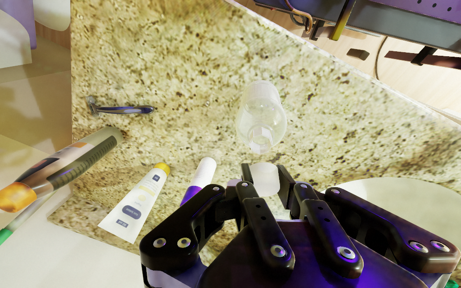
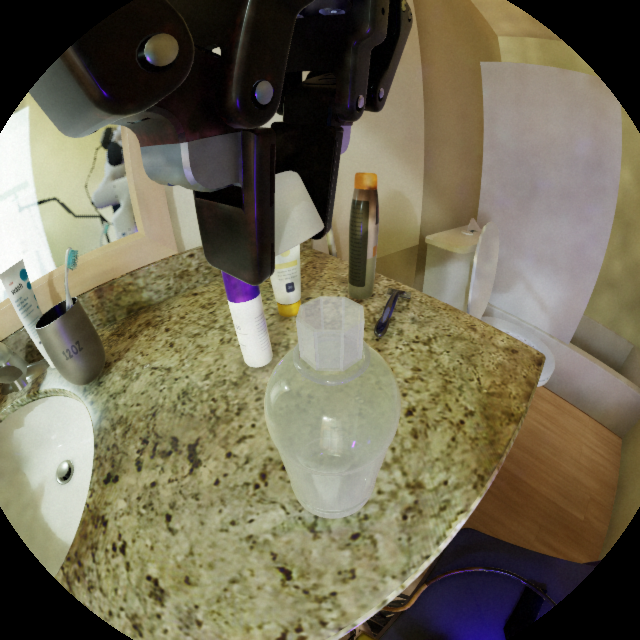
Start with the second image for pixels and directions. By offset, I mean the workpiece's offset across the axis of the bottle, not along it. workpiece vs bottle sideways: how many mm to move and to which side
13.4 mm, right
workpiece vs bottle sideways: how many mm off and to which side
13.4 mm, left
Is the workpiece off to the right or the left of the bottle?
It's off to the left.
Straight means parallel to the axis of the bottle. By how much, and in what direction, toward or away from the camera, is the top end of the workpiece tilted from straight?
7° away from the camera
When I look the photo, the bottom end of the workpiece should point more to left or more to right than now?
left
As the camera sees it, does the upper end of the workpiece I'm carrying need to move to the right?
Yes
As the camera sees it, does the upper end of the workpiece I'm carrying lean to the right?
No
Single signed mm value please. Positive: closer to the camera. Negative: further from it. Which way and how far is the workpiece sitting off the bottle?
-6.1
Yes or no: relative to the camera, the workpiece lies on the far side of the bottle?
Yes
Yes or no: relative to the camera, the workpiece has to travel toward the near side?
Yes
